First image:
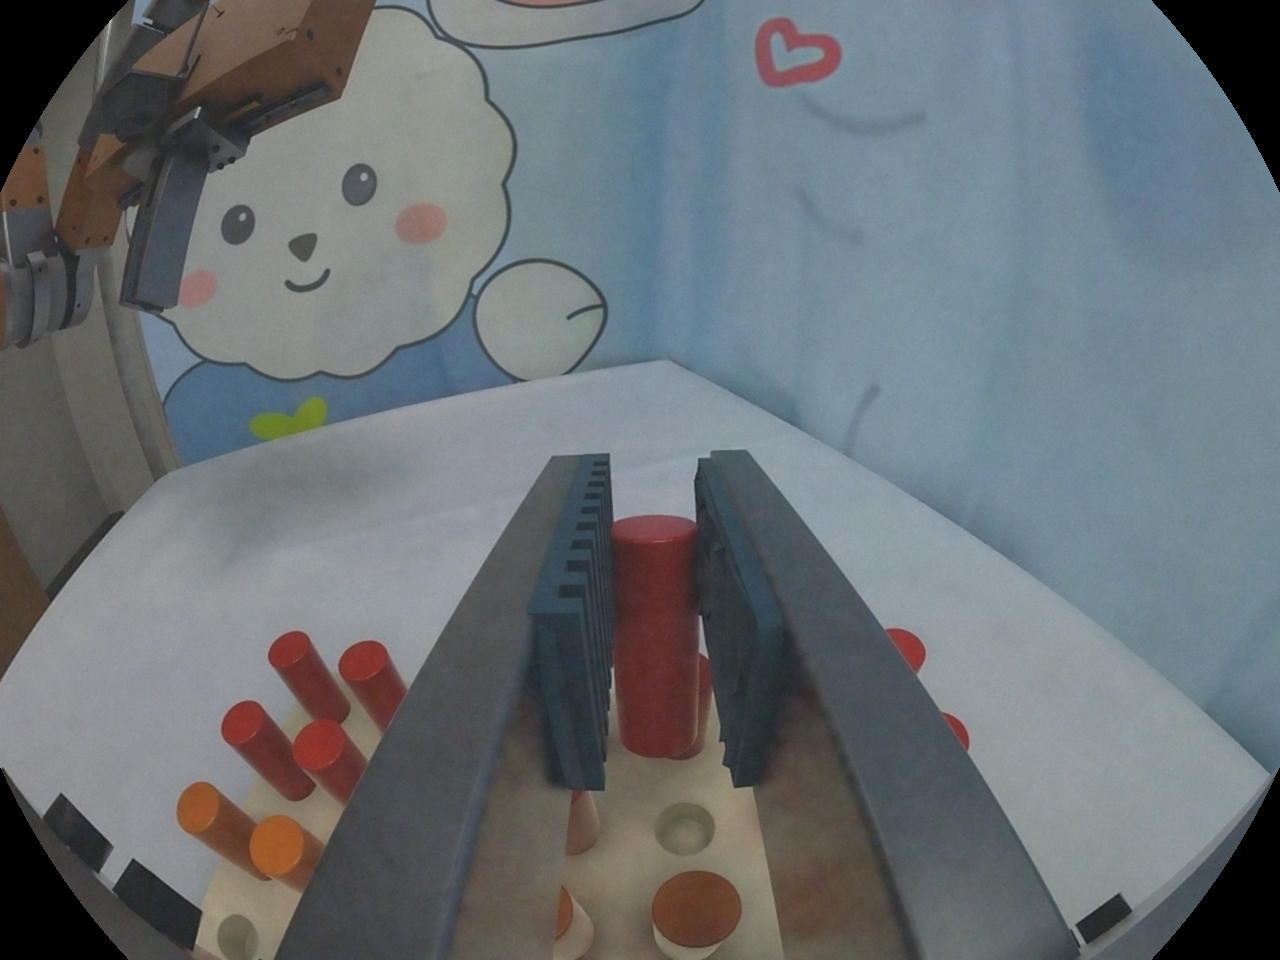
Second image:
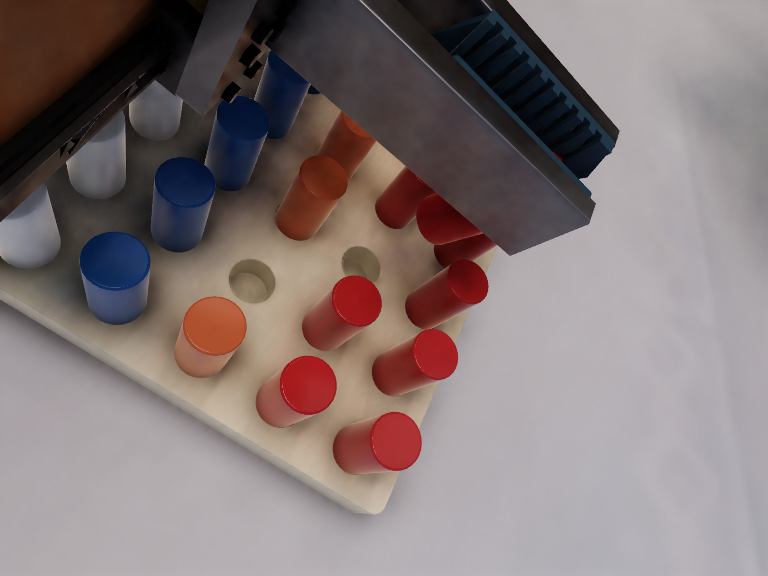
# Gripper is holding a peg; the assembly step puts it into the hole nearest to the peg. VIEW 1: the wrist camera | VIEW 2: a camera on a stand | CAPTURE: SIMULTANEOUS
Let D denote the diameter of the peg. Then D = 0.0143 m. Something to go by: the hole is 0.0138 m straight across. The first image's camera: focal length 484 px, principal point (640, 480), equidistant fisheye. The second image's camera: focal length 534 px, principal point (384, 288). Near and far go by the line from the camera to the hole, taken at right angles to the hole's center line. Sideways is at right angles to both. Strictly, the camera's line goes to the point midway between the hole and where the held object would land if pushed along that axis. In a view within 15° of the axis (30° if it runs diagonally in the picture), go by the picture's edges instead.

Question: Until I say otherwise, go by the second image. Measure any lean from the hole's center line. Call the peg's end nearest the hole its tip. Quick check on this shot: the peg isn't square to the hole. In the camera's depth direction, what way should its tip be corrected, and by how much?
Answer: Away from the camera, 4°
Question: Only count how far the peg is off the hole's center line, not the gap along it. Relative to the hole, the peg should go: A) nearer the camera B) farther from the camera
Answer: A
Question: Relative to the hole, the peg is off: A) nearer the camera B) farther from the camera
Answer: B
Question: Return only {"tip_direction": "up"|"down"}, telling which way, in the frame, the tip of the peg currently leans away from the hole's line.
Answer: {"tip_direction": "up"}
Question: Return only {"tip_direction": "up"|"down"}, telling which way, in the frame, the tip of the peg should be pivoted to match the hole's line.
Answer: {"tip_direction": "down"}
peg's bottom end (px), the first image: (657, 734)
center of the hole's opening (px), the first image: (684, 827)
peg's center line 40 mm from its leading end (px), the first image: (652, 527)
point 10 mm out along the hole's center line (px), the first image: (685, 812)
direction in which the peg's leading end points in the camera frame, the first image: [0.03, 0.98, 0.19]
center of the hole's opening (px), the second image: (361, 265)
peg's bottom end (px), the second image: (433, 221)
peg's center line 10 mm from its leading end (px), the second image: (459, 212)
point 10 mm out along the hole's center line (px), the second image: (373, 254)
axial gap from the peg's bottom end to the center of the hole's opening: 34.4 mm
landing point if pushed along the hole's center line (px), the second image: (384, 264)
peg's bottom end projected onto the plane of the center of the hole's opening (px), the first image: (659, 804)
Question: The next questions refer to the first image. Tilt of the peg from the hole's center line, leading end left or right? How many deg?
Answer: right, 1°
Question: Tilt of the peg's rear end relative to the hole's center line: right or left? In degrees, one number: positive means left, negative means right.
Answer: +1
